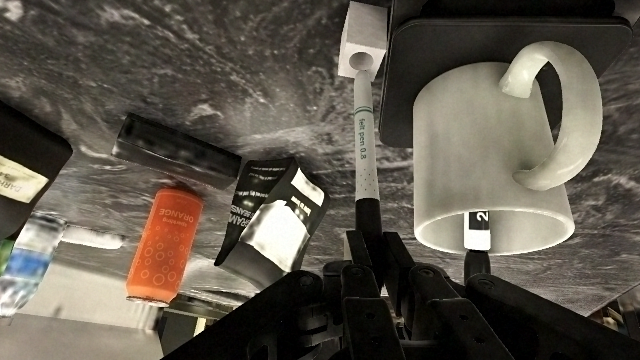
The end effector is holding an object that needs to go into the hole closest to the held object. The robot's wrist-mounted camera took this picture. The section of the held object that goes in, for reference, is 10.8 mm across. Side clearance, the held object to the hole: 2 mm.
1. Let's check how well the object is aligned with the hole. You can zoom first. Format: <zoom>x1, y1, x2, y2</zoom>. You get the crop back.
<zoom>320, 40, 420, 140</zoom>
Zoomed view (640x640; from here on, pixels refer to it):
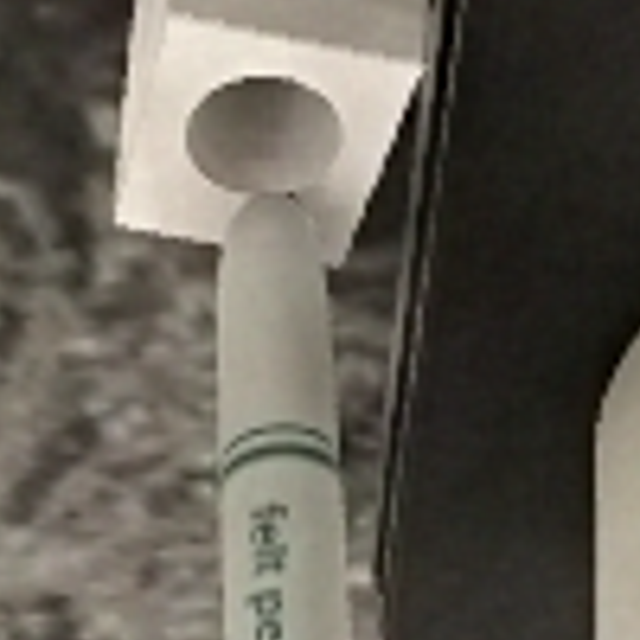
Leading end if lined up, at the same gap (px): [263, 146]
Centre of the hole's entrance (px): [263, 138]
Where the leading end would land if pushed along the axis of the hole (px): [268, 203]
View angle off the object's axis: 47°
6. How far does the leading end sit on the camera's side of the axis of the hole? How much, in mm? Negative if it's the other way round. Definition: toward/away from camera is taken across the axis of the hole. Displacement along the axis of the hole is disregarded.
-8.3
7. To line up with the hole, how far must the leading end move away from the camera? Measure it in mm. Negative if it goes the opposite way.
-8.3
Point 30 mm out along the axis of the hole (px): [246, 387]
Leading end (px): [268, 211]
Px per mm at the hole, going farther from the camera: 8.1
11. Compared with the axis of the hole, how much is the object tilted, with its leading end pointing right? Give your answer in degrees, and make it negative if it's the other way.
-5
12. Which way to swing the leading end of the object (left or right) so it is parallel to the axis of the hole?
Right
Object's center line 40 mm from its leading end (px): [284, 554]
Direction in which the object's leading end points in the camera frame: [0.02, -0.90, 0.44]
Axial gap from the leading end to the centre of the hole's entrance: 1.0 mm
